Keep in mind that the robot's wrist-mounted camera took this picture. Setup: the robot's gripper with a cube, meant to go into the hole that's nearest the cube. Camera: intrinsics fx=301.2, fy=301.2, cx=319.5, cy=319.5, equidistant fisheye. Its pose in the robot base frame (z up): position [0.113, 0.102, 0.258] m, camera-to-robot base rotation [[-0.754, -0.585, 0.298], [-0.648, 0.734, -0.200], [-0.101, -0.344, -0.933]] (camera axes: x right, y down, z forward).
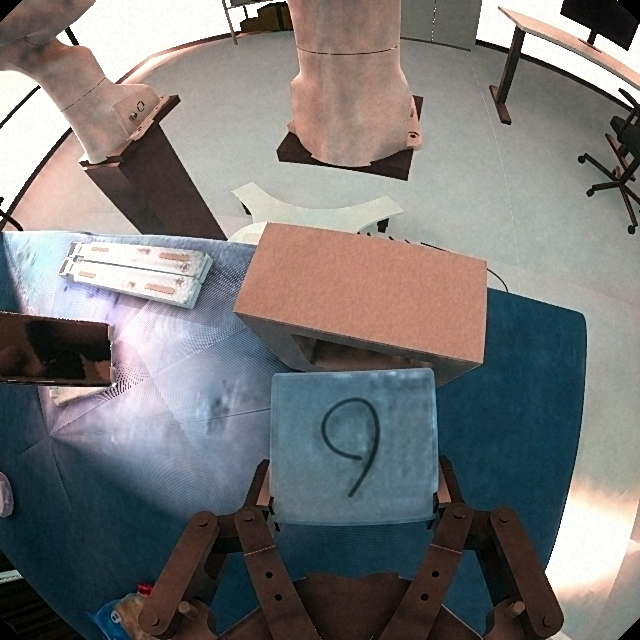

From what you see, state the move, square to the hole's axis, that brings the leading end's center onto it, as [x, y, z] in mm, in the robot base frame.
[-1.8, -0.9, -17.8]

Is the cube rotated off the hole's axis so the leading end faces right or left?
left

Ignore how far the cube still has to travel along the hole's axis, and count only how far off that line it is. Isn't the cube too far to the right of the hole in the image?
No

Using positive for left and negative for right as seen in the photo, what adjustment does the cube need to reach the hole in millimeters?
-2.4 mm

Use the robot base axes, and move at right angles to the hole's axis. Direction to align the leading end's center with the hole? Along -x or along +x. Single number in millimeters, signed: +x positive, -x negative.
-1.8

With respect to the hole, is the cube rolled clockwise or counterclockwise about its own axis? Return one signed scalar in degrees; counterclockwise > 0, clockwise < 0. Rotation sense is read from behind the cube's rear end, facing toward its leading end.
0

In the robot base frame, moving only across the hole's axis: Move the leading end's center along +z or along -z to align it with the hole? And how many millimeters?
Can't tell exactly from this view: somewhere between 28.0 mm -z and 15.0 mm -z. I'd look again from closer, or from another side.

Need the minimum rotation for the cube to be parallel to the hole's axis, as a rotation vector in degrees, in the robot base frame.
[3, 2, -15]

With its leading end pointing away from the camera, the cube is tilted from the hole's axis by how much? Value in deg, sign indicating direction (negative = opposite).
-3

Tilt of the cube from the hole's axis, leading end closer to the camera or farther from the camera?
closer

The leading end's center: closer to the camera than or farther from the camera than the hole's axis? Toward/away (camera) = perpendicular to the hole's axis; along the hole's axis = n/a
closer
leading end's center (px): (353, 378)
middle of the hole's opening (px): (361, 364)
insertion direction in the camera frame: [0.25, -0.92, 0.31]
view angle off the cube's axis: 85°
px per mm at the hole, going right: 1.7
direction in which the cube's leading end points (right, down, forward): [-0.01, -0.96, 0.29]
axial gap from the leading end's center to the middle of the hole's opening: 11.9 mm
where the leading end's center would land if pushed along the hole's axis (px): (358, 357)
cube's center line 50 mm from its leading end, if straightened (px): (330, 470)
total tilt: 15°
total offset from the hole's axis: 17.9 mm
